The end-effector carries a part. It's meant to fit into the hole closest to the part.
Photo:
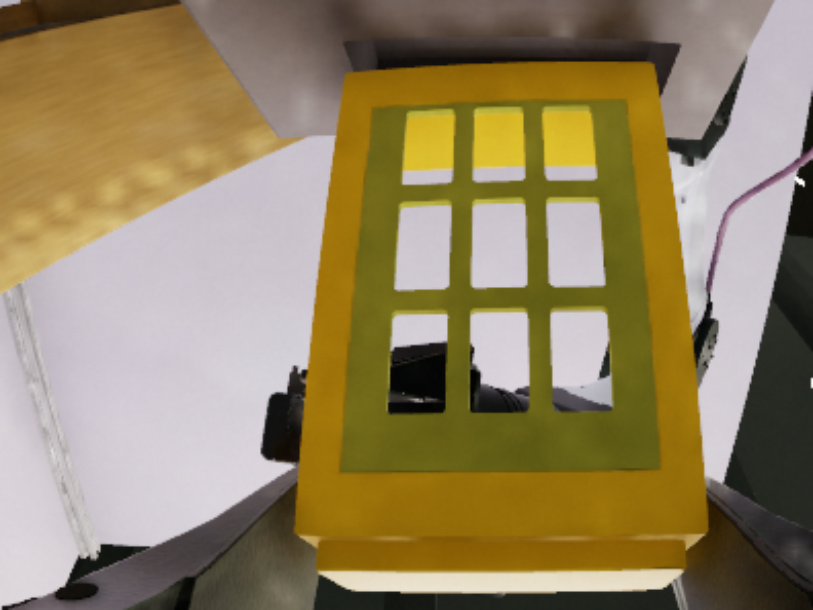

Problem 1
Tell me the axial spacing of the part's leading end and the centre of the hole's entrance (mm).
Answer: 6.6

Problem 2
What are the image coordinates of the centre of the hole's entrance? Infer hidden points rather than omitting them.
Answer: [511, 82]

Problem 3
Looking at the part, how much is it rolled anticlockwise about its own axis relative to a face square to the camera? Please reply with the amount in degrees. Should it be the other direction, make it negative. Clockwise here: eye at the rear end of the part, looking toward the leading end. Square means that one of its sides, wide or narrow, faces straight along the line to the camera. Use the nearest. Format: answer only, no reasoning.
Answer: 3

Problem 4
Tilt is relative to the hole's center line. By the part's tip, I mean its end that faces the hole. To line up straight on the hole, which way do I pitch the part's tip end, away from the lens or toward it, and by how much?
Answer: Toward the lens, 15°

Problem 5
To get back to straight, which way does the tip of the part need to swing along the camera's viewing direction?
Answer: Toward the camera

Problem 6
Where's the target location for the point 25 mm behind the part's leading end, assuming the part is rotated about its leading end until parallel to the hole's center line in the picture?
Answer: [499, 221]

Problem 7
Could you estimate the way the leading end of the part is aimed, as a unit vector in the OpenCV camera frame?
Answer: [0.01, -0.95, 0.31]

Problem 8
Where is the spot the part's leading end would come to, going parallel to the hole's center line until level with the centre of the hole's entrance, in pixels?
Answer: [501, 90]

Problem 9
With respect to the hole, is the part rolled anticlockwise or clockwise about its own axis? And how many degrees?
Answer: 2° anticlockwise

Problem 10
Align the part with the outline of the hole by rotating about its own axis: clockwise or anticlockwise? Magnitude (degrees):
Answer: 2° clockwise

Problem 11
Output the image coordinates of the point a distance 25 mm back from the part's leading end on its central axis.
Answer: [501, 207]

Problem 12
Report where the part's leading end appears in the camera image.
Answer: [501, 116]

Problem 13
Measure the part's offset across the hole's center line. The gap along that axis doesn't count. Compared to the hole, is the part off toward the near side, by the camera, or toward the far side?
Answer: Toward the far side, 4.0 mm.

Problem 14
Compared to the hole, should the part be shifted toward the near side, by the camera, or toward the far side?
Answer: Toward the near side, 4.0 mm.

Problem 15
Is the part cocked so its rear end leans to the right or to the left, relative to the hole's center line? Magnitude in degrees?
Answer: 1° right

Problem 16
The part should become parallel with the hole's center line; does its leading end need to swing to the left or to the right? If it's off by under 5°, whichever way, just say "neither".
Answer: neither

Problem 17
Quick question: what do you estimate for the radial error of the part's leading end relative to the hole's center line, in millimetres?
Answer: 4.5
